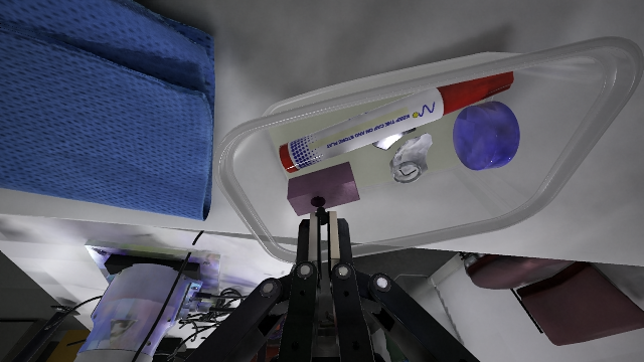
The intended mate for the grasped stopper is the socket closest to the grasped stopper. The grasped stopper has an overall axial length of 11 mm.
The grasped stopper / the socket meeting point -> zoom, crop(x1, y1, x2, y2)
crop(280, 150, 390, 260)
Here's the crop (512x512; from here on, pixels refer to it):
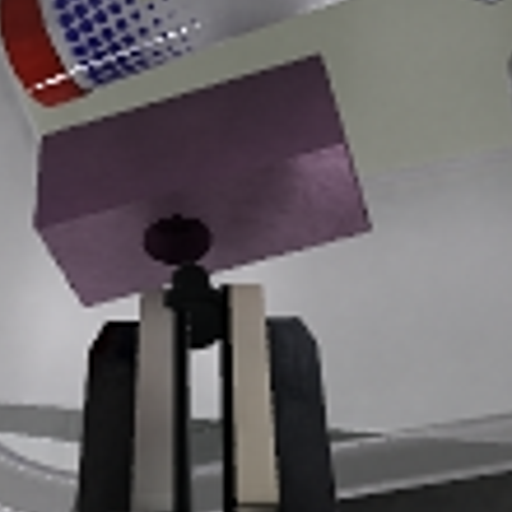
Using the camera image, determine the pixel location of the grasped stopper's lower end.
(190, 276)
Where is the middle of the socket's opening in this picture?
(177, 241)
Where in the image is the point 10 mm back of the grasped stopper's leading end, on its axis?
(193, 320)
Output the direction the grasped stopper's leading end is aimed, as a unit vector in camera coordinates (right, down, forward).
[-0.05, -0.50, 0.86]
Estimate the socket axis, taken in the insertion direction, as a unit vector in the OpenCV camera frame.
[-0.07, -0.65, 0.76]
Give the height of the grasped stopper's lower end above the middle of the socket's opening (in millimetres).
7.4 mm
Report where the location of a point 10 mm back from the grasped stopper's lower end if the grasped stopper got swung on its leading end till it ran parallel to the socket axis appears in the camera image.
(194, 329)
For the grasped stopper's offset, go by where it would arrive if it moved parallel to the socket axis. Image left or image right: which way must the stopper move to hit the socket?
Image left
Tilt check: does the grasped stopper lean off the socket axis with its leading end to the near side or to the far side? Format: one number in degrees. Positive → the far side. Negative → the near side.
11
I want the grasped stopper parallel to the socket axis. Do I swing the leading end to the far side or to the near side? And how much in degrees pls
near side, 11°
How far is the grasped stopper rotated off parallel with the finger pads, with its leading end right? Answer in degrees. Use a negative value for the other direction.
-3
